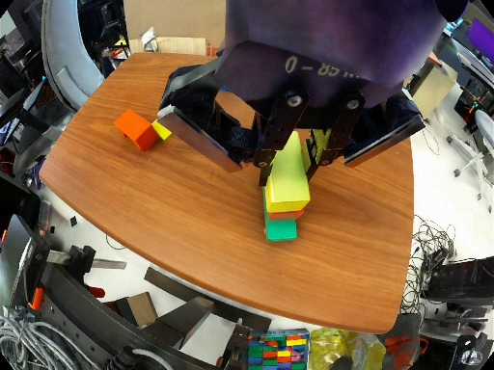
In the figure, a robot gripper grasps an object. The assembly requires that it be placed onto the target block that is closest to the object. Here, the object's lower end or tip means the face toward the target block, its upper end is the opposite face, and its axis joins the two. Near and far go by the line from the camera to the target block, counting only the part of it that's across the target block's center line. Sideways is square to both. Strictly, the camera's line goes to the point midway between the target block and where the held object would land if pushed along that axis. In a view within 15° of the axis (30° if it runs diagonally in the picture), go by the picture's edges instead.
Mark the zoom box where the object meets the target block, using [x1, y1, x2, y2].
[220, 130, 350, 260]
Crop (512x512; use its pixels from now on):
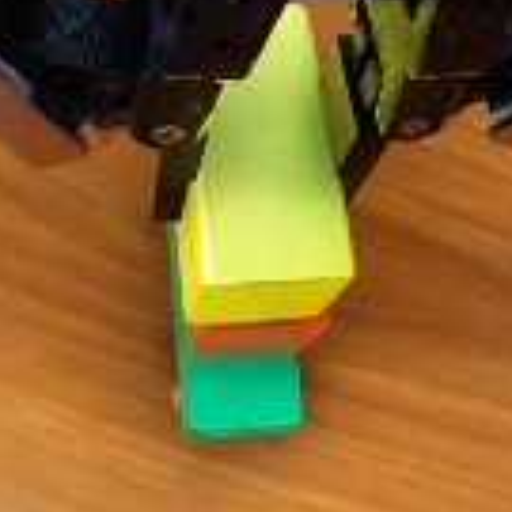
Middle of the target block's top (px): (256, 195)
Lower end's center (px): (237, 191)
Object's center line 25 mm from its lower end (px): (257, 139)
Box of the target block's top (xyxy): [181, 81, 336, 328]
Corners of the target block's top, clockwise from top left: (181, 83), (298, 81), (336, 320), (204, 328)
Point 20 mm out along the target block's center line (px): (272, 154)
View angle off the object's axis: 26 deg
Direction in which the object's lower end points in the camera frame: [0.00, 0.38, 0.93]
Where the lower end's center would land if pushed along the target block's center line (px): (236, 194)
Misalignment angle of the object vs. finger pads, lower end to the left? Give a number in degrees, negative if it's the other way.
0
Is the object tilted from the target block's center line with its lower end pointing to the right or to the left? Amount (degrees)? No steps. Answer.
0 deg
